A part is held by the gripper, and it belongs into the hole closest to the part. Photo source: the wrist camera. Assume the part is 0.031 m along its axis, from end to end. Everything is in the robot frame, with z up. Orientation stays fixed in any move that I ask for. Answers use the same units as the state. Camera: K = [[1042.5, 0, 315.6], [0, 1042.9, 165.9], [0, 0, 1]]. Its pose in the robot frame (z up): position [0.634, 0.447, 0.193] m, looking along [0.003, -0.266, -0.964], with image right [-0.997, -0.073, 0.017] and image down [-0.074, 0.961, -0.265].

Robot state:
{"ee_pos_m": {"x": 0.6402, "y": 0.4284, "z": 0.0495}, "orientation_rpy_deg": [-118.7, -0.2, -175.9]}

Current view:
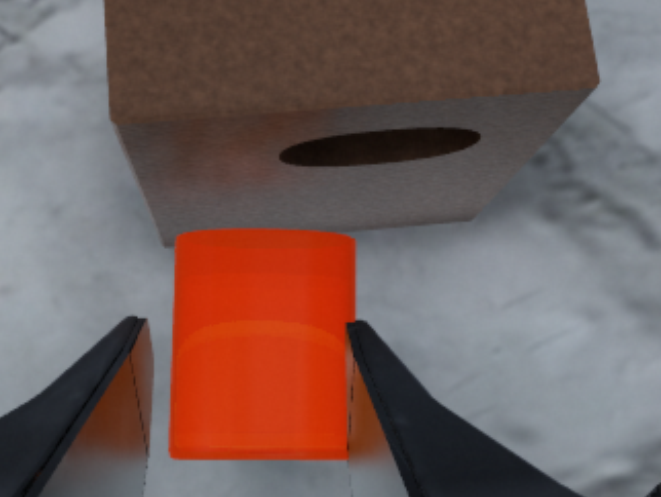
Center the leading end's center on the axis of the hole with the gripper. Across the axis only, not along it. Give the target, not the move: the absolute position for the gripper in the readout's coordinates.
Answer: {"x": 0.6237, "y": 0.4255, "z": 0.0620}

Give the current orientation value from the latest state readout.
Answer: [-118.7, -0.2, -175.9]
